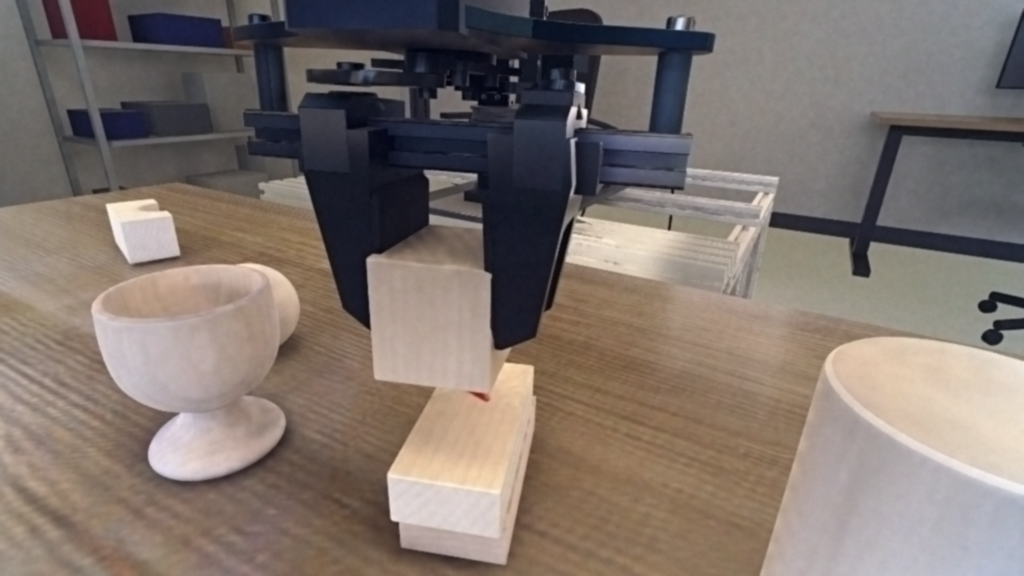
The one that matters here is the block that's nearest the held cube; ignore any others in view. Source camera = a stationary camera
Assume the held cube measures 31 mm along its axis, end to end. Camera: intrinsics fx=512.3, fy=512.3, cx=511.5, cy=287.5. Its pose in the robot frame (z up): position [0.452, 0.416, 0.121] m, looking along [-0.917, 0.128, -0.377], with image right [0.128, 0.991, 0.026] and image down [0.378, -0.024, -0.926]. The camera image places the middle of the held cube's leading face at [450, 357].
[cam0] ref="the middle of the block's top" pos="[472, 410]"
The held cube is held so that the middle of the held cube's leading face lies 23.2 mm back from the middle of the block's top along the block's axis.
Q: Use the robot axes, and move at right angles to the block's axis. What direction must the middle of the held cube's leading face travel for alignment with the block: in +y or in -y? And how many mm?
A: +y, 6.1 mm

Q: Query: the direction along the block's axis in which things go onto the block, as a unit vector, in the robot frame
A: [0.00, 0.00, -1.00]

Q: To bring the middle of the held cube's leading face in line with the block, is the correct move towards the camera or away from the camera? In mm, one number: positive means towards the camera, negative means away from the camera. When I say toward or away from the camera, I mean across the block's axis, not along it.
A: -9.0

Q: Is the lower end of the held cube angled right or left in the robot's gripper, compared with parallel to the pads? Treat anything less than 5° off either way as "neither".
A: neither

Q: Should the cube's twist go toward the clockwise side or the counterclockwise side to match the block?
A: counterclockwise

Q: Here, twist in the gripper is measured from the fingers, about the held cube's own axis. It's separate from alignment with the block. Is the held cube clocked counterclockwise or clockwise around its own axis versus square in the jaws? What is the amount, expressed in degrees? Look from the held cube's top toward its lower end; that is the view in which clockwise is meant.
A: counterclockwise, 3°

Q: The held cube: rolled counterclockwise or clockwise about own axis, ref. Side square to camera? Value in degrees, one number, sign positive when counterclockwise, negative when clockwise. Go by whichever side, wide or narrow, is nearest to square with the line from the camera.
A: -20
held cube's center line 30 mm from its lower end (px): [448, 247]
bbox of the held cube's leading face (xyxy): [373, 326, 517, 398]
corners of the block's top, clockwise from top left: [453, 355], [535, 364], [501, 492], [384, 474]
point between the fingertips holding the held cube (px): [451, 319]
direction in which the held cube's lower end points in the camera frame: [-0.02, 0.93, 0.38]
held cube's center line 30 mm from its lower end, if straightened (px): [448, 247]
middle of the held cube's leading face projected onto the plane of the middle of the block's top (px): [452, 430]
